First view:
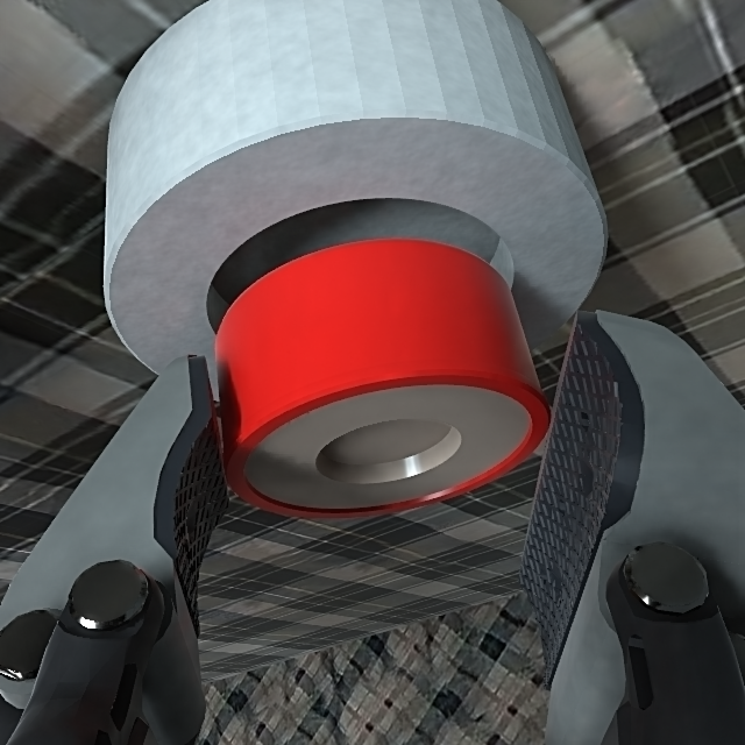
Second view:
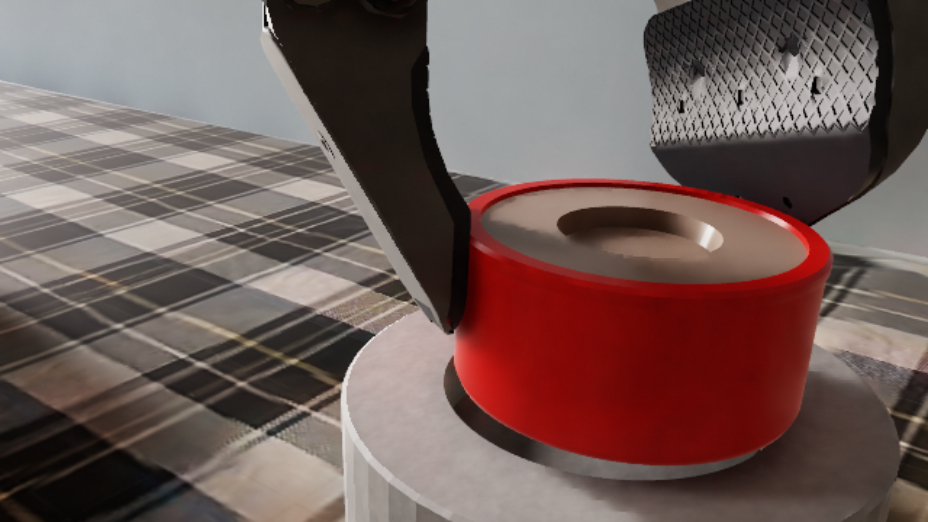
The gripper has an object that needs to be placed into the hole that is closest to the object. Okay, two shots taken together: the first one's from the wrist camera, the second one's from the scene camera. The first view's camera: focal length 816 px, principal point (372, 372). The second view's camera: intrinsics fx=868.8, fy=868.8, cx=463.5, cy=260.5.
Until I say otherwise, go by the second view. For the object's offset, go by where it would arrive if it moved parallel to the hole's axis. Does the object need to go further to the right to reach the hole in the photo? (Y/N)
N

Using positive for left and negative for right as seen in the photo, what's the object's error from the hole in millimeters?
-1.9 mm

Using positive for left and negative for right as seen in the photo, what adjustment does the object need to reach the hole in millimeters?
+1.9 mm

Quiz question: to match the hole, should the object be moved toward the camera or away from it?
Away from it

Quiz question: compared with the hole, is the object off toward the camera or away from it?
Toward it
